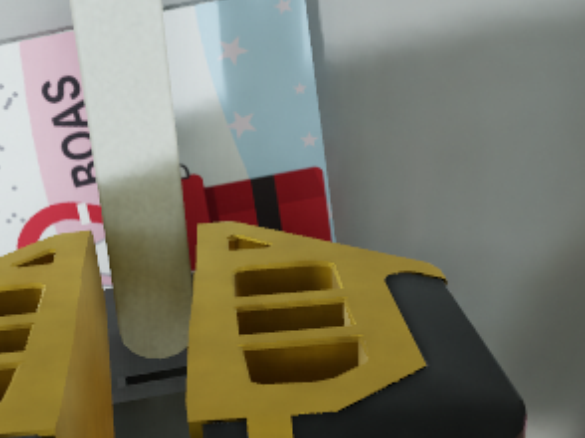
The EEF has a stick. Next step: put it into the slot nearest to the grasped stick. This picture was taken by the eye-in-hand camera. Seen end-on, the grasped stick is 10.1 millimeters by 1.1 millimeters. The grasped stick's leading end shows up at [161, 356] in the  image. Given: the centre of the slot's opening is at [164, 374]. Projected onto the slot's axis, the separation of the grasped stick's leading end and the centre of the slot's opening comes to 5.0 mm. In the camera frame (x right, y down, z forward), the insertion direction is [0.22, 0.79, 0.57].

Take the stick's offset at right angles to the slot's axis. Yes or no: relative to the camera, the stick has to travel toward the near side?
No
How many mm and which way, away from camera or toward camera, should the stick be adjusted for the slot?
2 mm away from the camera.
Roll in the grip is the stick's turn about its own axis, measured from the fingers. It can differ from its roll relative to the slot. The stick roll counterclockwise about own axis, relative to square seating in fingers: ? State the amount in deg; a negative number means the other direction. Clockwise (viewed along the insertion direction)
3
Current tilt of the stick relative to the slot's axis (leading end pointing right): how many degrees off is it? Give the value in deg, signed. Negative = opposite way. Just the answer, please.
-4
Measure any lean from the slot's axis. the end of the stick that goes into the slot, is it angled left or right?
left
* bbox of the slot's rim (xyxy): [124, 363, 204, 385]
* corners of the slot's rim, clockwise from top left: [124, 377], [203, 363], [204, 371], [125, 385]
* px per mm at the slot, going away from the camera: 4.7
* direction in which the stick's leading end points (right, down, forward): [0.14, 0.81, 0.57]
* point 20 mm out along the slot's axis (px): [137, 255]
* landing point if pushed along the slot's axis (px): [168, 384]
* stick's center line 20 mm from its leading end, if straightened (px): [133, 232]
